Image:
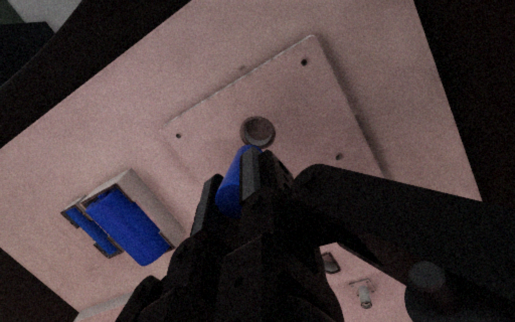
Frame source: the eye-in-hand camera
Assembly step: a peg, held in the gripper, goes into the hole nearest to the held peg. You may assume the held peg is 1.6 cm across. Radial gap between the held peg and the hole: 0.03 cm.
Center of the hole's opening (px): (257, 133)
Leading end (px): (250, 158)
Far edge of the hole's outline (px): (254, 145)
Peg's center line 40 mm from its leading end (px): (238, 191)
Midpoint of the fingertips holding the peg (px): (243, 185)
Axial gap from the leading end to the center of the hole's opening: 26.7 mm
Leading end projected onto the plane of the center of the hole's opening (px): (256, 138)
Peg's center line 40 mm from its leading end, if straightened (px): (236, 201)

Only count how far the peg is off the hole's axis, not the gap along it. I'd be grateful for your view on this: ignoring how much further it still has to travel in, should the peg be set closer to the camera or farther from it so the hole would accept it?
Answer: closer

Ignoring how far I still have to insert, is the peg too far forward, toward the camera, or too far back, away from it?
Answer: It's too far back.

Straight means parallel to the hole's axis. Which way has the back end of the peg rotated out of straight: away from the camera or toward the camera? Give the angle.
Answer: Toward the camera, 8°
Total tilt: 8°
